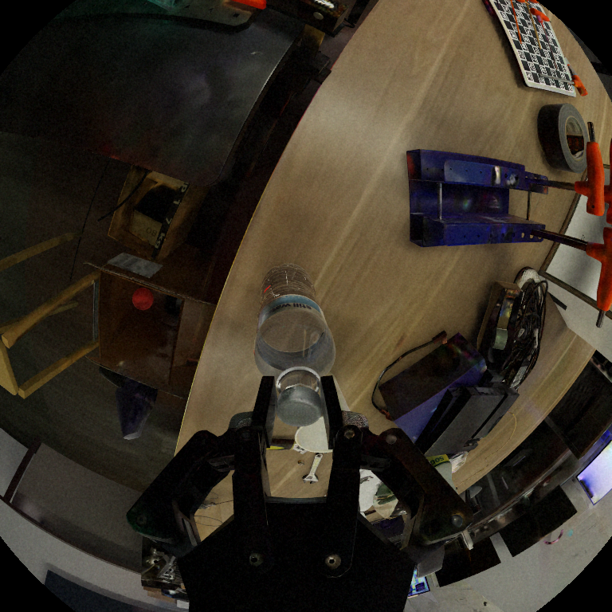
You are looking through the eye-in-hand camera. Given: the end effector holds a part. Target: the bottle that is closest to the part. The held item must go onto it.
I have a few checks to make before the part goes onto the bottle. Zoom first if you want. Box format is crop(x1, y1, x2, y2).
crop(250, 340, 350, 440)
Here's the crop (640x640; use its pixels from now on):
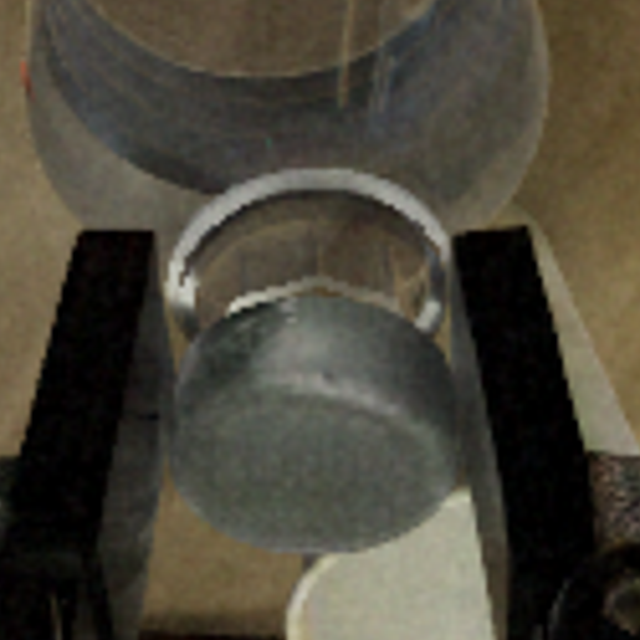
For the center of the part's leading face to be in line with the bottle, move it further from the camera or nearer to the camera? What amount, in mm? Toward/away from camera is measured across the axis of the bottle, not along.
Further, 3.4 mm
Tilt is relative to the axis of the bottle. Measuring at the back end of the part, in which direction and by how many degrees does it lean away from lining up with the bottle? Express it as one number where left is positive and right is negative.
+4°
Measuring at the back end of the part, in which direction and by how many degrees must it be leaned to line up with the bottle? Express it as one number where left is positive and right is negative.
-4°
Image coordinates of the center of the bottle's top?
[312, 354]
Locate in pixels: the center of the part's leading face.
[314, 390]
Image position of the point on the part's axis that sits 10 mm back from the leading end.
[316, 474]
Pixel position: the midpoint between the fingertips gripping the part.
[312, 298]
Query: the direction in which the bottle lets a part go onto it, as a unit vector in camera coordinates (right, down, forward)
[-0.09, -0.44, 0.89]
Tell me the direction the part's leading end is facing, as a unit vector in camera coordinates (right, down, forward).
[-0.03, -0.49, 0.87]
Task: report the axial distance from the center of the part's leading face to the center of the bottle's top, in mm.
8.0 mm
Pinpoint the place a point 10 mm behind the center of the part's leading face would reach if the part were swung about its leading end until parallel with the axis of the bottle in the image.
[323, 470]
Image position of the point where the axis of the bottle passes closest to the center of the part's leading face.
[318, 414]
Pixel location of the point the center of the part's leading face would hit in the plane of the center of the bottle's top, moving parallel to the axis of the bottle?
[308, 330]
